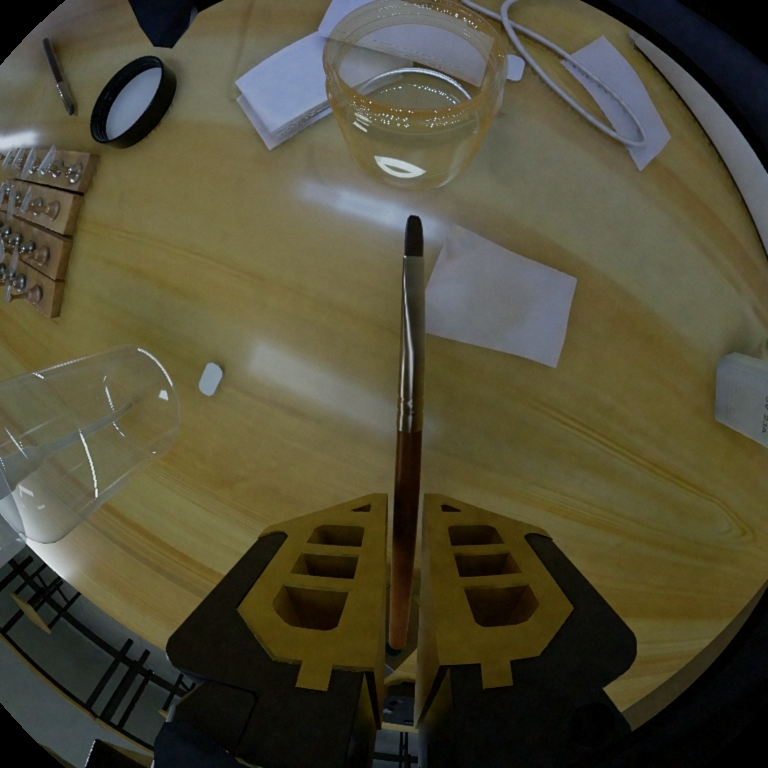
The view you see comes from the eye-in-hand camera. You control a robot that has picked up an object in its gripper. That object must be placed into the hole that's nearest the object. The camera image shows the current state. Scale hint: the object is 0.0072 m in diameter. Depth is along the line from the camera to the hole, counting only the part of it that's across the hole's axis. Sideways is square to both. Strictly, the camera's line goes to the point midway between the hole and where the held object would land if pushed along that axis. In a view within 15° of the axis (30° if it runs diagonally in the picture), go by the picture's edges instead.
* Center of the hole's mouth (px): (392, 648)
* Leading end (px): (397, 644)
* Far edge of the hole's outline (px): (398, 643)
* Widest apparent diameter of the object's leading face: 16 px
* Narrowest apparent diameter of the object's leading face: 13 px
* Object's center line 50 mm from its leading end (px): (401, 579)
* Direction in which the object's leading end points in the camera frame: [0.00, 0.94, 0.35]
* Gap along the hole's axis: 4.7 mm
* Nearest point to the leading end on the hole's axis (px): (397, 644)
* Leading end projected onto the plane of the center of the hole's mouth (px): (392, 648)
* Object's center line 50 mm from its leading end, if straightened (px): (462, 577)

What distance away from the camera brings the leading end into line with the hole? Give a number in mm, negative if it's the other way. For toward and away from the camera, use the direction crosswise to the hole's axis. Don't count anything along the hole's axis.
0.2

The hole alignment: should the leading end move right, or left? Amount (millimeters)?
Right, 0.1 mm

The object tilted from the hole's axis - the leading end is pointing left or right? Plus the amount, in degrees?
Right, 17°

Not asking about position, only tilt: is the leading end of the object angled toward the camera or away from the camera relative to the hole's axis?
Away

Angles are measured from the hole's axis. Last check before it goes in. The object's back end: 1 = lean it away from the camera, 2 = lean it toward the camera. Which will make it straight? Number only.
1
